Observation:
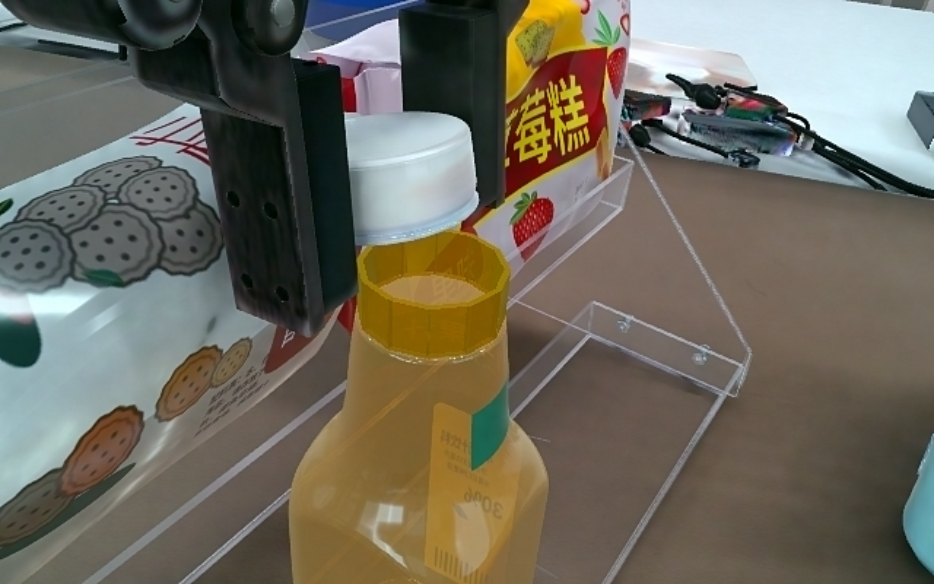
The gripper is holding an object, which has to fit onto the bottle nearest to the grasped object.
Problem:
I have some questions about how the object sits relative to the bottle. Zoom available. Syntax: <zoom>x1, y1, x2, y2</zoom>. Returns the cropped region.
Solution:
<zoom>170, 50, 550, 430</zoom>
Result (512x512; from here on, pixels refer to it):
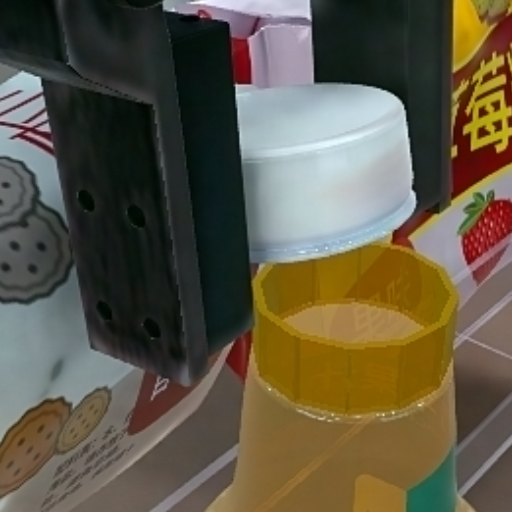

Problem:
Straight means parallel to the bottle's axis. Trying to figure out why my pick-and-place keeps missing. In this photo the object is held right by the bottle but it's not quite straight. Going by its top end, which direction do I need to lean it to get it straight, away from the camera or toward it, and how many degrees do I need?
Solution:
Toward the camera, 8°

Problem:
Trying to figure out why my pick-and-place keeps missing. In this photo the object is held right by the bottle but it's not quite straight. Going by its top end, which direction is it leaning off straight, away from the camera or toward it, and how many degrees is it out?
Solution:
Away from the camera, 8°

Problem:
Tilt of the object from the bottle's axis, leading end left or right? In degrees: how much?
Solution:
right, 9°

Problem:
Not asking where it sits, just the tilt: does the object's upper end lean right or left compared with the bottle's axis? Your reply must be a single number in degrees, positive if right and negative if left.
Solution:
-9

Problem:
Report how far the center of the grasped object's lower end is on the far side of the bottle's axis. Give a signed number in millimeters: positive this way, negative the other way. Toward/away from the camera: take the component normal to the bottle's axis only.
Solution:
9.9

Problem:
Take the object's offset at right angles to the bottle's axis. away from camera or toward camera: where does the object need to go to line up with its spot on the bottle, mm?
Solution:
toward camera, 9.9 mm
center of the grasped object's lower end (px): (297, 215)
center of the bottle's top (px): (355, 289)
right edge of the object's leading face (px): (416, 202)
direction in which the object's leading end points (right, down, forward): [0.10, 0.89, 0.45]
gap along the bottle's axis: 7.5 mm
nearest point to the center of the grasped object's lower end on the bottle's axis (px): (357, 248)
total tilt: 12°
